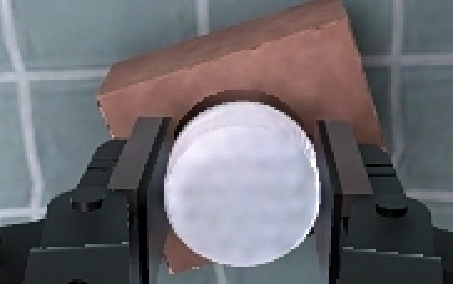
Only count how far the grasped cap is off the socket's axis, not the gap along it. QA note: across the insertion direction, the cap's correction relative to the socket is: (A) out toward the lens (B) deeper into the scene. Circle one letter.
B
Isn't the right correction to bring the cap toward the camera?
No
